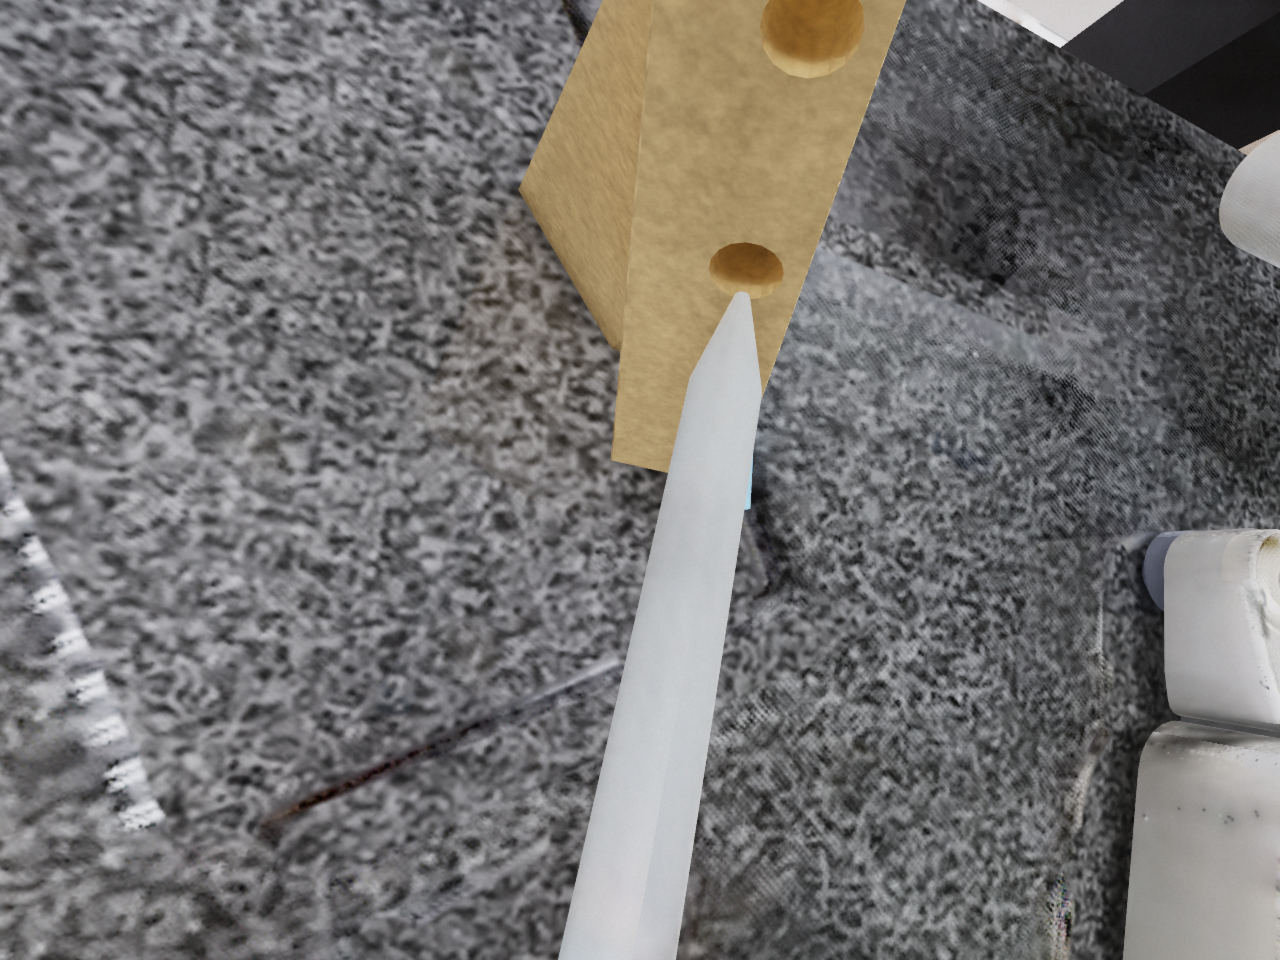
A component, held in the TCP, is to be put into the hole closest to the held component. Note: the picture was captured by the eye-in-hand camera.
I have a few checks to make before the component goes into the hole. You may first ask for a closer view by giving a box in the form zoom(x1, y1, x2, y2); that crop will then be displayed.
zoom(550, 250, 880, 580)
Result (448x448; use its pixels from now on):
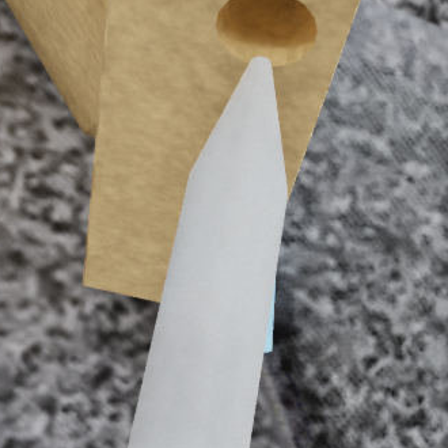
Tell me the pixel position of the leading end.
[260, 64]
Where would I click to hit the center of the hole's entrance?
[266, 29]
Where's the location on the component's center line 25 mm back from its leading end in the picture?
[233, 207]
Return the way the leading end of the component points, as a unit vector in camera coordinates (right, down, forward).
[0.20, -0.85, 0.48]
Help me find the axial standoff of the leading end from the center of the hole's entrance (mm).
9.0 mm
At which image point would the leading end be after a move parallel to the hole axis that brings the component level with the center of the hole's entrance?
[269, 19]
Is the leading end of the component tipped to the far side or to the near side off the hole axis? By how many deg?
Near side, 1.3°
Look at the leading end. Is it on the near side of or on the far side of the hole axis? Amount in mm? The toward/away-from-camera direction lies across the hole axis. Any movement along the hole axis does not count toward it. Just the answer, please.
Near side, 2.2 mm
